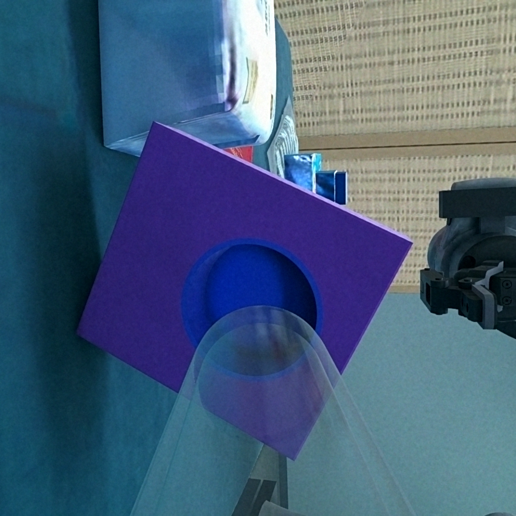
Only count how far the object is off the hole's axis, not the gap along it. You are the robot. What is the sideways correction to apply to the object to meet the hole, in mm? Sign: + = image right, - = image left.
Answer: -8 mm

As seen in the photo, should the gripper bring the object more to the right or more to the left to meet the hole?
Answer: It should bring it more to the left.

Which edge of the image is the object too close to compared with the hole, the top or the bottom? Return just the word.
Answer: bottom

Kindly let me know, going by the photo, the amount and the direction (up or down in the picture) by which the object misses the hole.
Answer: Down, 27 mm

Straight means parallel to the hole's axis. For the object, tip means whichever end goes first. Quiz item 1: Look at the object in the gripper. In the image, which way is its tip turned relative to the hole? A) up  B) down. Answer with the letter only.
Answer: B

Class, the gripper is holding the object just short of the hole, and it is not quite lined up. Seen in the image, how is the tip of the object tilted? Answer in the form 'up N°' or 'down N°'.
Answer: down 2°

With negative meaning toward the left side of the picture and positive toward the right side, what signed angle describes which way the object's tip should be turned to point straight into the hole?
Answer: +15°
